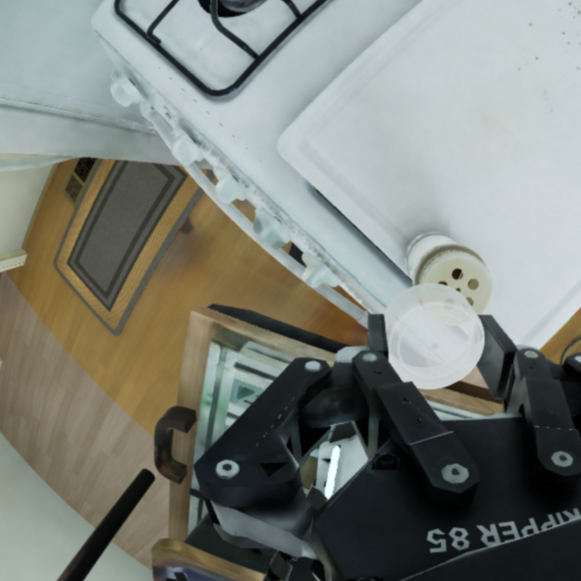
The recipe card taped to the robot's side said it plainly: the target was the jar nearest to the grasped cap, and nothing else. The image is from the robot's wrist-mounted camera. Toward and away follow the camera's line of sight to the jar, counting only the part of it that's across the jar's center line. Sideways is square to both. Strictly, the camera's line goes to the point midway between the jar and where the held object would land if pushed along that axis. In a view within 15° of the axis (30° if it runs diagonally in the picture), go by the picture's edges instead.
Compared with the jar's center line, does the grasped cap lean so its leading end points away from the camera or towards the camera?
Towards
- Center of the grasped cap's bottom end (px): [428, 328]
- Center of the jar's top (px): [458, 290]
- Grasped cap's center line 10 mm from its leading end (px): [431, 338]
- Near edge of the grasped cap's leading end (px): [405, 290]
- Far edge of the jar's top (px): [474, 321]
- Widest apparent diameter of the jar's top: 75 px
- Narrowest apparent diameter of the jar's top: 70 px
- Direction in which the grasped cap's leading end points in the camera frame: [-0.01, -0.31, 0.95]
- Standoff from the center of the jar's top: 28.1 mm
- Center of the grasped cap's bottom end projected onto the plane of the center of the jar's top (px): [421, 310]
